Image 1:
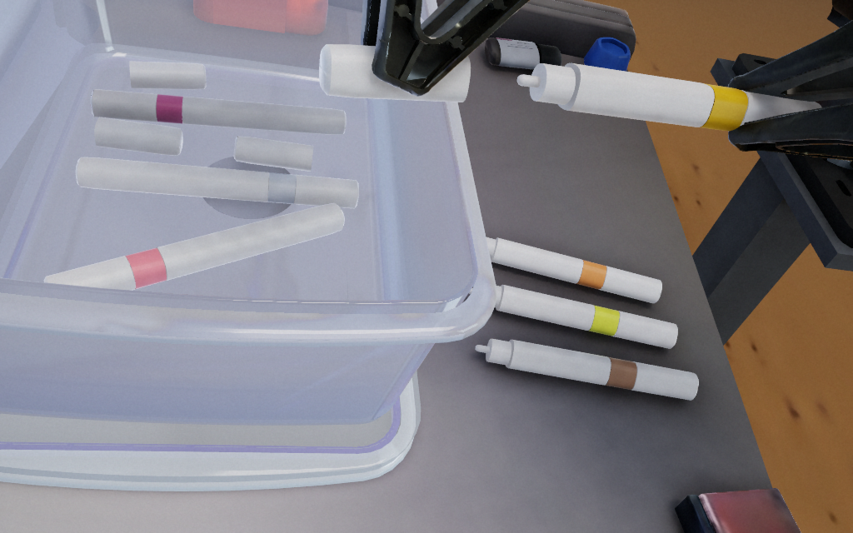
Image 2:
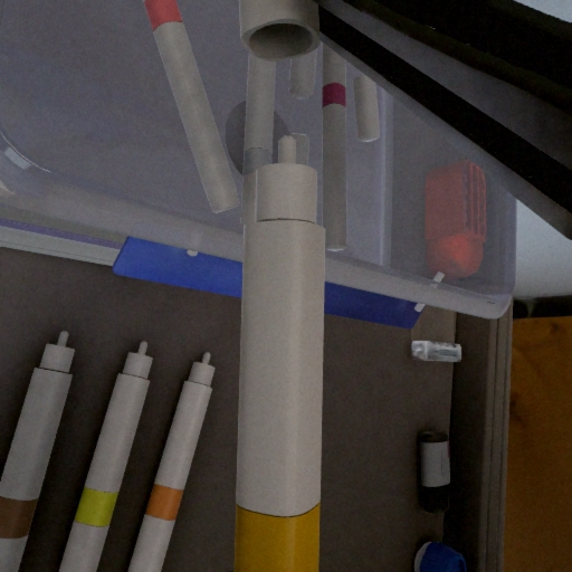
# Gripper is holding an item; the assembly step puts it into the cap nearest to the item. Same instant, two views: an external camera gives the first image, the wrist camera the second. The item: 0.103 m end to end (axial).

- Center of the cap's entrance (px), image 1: (461, 77)
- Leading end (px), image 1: (517, 79)
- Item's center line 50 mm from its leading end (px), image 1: (670, 101)
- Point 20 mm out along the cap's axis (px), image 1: (528, 80)
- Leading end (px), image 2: (287, 135)
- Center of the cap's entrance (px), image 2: (281, 41)
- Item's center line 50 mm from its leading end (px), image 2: (280, 436)
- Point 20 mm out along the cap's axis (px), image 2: (287, 156)
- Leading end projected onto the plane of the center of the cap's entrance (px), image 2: (282, 41)
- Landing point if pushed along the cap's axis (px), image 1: (461, 76)
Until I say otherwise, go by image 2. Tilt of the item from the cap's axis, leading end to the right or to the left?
Right
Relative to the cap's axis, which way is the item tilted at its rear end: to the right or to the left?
Left
